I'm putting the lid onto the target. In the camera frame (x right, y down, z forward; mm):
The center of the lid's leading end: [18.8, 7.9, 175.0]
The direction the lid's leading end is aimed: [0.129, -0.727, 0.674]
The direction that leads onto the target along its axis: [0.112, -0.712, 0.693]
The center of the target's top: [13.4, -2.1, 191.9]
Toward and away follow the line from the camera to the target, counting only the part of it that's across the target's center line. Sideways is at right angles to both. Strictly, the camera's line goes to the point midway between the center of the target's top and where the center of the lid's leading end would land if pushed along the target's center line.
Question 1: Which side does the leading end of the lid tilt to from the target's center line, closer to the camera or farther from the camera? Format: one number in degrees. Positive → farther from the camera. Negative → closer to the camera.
-1
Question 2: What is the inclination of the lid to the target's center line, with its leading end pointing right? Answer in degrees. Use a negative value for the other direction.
1
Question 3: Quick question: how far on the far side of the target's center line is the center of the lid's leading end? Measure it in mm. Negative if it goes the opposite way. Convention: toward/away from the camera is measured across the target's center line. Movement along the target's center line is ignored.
-5.1
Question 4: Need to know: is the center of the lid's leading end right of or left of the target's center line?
Right
